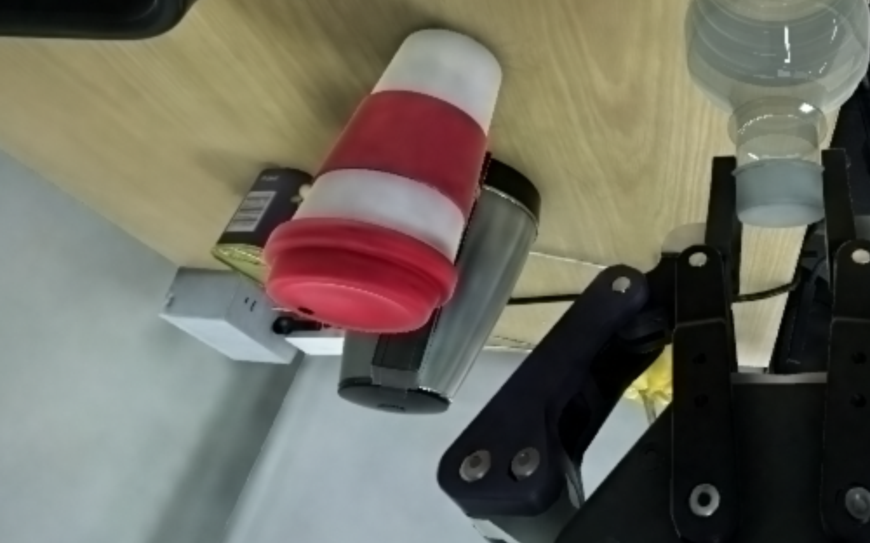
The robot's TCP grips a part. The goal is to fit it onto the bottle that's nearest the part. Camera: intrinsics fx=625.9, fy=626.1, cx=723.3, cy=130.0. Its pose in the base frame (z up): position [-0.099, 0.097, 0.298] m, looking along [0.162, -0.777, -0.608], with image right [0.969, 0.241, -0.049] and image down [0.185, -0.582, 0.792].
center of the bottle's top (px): x=777, y=140
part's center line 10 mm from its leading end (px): x=780, y=208
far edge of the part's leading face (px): x=778, y=192
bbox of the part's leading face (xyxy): [729, 157, 828, 192]
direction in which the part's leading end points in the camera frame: [0.00, -0.91, 0.42]
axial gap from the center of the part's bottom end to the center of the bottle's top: 11.0 mm
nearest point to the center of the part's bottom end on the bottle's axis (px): x=777, y=170
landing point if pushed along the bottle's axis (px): x=778, y=146
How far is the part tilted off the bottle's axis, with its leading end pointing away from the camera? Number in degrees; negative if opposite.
-13
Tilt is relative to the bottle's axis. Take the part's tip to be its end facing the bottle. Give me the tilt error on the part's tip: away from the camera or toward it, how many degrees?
Toward the camera, 13°
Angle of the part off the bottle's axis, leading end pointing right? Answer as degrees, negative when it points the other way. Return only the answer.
-2
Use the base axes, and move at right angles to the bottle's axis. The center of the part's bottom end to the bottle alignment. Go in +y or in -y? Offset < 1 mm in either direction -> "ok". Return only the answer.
+y
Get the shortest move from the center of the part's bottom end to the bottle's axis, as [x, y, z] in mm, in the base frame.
[-1.3, 2.8, 0.0]
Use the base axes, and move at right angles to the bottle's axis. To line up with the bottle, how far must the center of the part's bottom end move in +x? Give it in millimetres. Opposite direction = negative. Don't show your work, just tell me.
-1.3
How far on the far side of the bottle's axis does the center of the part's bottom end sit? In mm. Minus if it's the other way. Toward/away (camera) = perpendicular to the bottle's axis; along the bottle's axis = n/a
3.1
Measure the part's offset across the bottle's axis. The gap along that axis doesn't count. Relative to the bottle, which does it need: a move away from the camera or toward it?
toward
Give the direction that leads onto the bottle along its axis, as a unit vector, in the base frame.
[0.00, 0.00, -1.00]
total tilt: 13°
